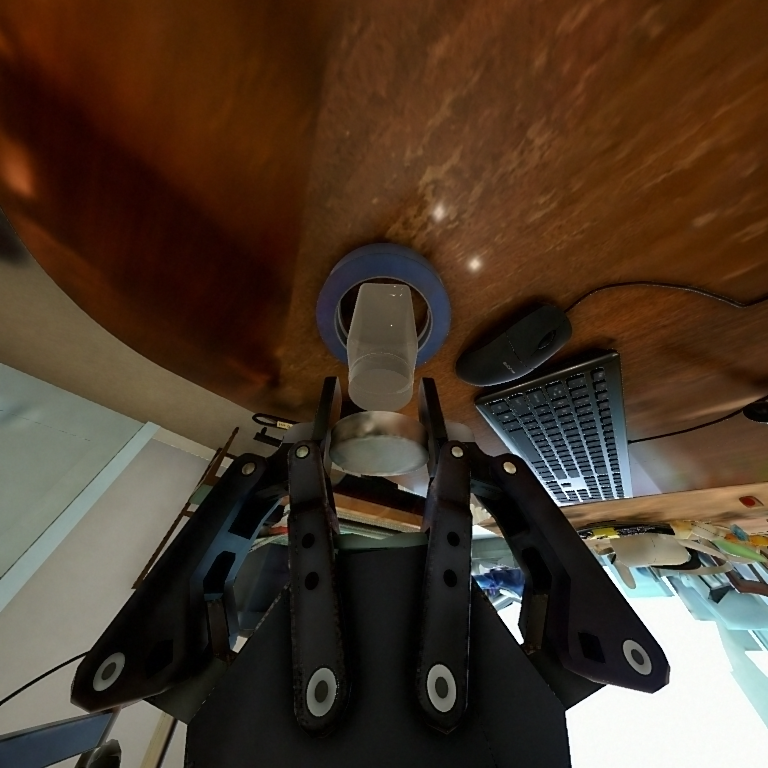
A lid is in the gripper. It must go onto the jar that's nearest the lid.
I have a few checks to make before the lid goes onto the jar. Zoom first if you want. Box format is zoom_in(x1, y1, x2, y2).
zoom_in(270, 330, 450, 510)
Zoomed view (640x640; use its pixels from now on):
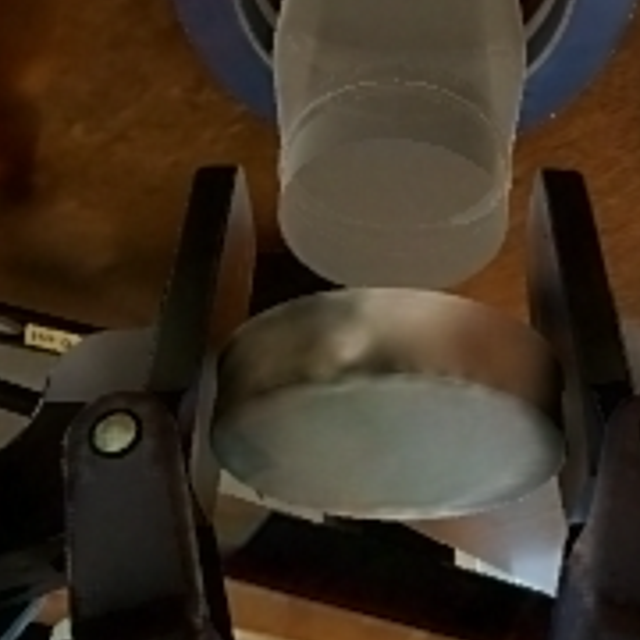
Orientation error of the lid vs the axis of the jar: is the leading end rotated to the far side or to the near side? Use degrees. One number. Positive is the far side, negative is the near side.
-4
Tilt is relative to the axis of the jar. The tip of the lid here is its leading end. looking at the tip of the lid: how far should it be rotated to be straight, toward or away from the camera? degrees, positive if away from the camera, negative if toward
+4°
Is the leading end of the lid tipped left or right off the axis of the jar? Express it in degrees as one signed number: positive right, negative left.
0
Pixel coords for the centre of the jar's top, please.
x=393, y=226
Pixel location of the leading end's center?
x=390, y=382
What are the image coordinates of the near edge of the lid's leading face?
x=394, y=284
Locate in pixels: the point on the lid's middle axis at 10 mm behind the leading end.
x=387, y=455
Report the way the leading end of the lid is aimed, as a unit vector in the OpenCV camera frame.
[0.02, -0.75, 0.66]
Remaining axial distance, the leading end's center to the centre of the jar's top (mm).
28.4 mm
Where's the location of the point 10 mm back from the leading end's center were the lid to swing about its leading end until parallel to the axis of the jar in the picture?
x=387, y=452
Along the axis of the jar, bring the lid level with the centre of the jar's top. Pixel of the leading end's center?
x=396, y=224
